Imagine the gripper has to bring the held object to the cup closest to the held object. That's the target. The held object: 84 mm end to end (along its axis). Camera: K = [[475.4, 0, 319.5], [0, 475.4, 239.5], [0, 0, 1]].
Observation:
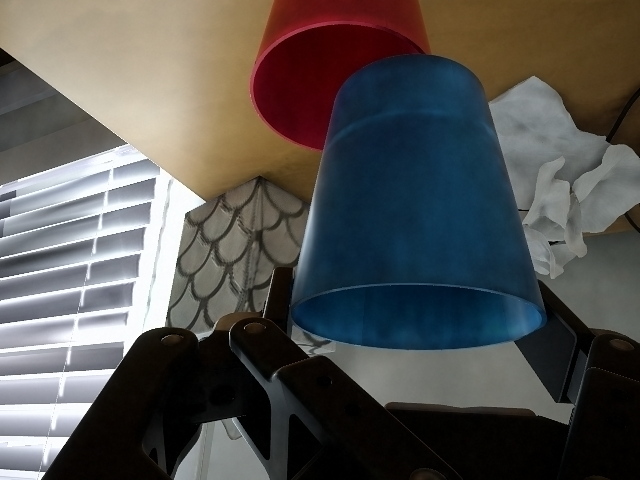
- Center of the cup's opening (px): (343, 98)
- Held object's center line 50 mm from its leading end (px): (409, 227)
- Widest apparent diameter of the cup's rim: 181 px
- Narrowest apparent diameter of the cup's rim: 127 px
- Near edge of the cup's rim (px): (336, 23)
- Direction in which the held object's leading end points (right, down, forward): [0.06, -0.91, 0.41]
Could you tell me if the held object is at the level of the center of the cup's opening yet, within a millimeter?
No
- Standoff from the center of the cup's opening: 12.9 mm
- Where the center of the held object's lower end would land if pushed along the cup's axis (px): (406, 83)
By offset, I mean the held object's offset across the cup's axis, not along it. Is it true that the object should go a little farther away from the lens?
Yes
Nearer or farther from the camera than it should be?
nearer
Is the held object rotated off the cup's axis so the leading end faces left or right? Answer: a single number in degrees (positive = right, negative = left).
+1
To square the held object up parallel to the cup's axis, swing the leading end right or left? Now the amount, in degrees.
Left, 1°
